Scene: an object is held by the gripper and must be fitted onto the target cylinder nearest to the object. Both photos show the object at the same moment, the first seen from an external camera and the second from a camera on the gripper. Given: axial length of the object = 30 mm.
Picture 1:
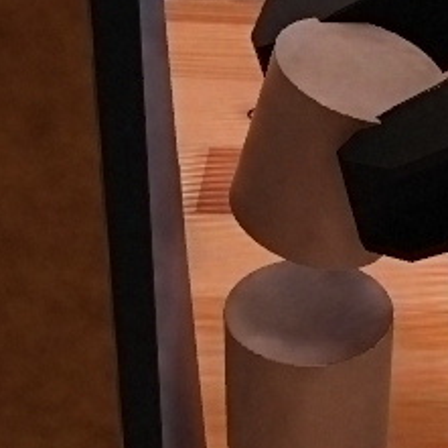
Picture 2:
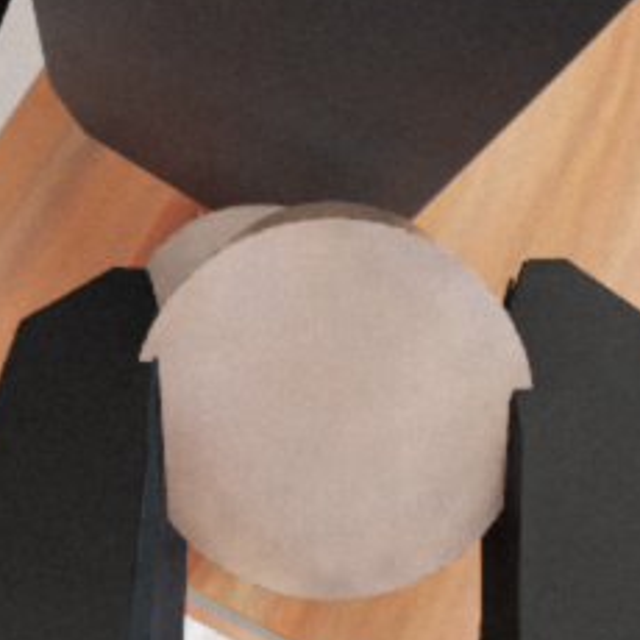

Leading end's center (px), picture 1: [311, 214]
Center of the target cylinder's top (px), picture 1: [309, 309]
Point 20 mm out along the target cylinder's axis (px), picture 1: [310, 214]
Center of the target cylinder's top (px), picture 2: [261, 340]
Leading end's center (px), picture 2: [332, 353]
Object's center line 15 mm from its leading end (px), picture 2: [332, 380]
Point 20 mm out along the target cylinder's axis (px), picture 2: [282, 322]
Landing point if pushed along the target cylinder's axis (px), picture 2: [310, 364]
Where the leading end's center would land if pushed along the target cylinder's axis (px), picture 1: [309, 289]
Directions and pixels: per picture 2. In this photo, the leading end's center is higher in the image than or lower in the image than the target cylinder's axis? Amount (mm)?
2.5 mm lower
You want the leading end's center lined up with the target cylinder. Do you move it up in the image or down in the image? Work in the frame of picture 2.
Up
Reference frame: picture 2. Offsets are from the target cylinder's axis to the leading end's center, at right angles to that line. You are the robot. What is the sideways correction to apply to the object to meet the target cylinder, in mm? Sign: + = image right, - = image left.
-5.0 mm
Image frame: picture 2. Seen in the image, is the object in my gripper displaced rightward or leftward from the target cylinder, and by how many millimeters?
Rightward, 5.0 mm
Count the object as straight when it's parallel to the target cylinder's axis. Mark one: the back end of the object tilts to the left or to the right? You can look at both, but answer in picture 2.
left
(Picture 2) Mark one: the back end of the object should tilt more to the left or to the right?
right
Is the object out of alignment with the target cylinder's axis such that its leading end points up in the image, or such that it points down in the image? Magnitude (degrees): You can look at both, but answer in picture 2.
13° up
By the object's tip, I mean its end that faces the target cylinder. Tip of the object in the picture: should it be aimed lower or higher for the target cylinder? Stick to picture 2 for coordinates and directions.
lower
